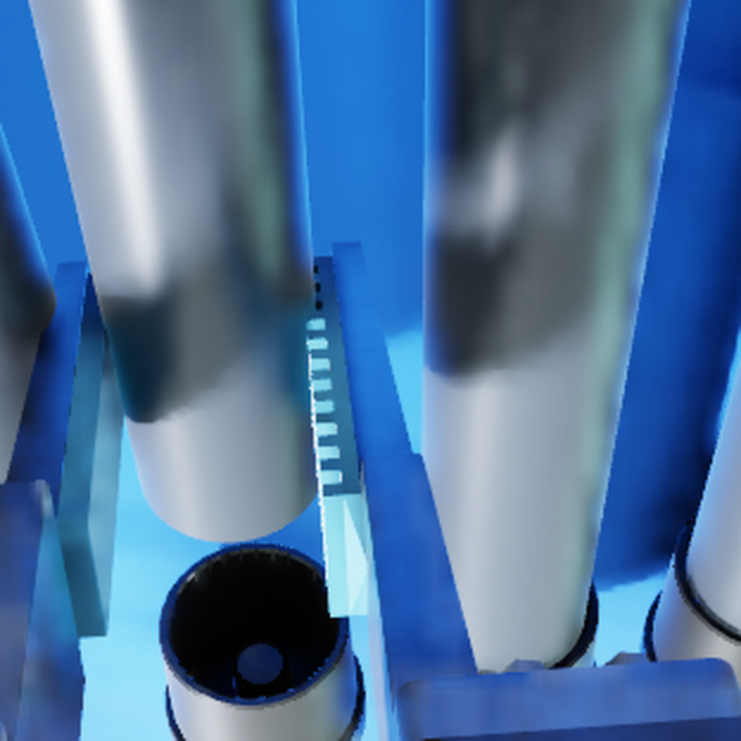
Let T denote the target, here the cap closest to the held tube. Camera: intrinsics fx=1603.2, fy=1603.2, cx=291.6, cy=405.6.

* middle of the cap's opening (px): (253, 621)
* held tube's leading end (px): (232, 465)
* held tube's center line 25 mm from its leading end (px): (215, 346)
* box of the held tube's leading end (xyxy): [139, 391, 326, 544]
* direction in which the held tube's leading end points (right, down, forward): [0.06, 0.61, 0.79]
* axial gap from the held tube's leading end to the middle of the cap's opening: 38.4 mm
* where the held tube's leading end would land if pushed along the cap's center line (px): (255, 611)
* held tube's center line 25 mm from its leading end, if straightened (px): (214, 346)

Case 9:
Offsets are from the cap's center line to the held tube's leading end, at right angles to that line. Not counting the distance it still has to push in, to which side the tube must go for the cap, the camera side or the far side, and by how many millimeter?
To the camera side, 1.7 mm.

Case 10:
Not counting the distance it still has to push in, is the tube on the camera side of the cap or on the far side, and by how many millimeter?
On the far side, 1.7 mm.
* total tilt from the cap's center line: 0 deg
